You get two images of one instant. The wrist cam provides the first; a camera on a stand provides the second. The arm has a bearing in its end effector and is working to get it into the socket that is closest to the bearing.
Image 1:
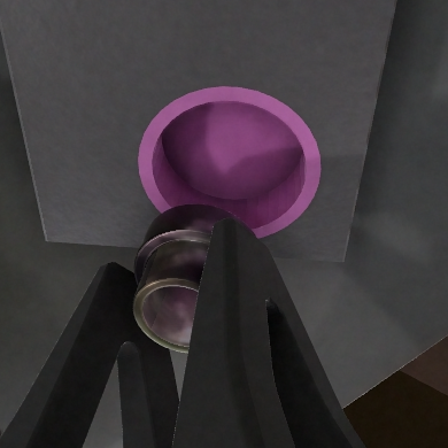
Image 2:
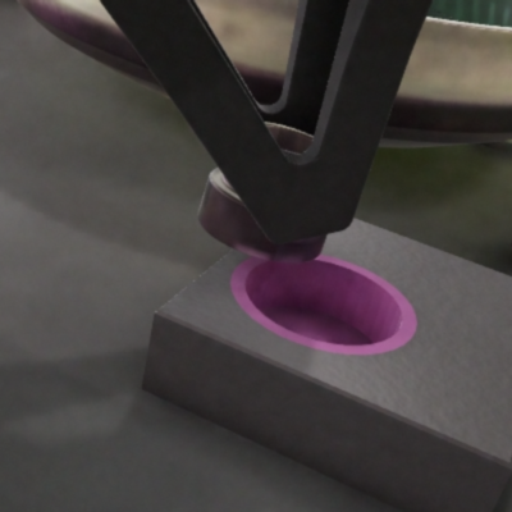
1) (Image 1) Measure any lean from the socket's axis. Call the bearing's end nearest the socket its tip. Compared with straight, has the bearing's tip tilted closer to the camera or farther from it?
Farther from the camera.
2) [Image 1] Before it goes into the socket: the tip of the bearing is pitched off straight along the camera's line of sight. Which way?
Away from the lens
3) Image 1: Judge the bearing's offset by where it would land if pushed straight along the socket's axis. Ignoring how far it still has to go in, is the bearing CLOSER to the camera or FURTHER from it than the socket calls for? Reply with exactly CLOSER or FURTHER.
FURTHER
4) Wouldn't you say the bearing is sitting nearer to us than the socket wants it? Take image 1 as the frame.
No
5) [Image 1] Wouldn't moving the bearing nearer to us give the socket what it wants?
Yes
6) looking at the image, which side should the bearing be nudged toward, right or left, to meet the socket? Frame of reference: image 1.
right
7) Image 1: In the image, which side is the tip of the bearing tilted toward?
Right
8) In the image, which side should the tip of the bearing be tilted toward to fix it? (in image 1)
Left
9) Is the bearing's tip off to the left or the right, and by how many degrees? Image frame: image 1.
The right, 6.0°
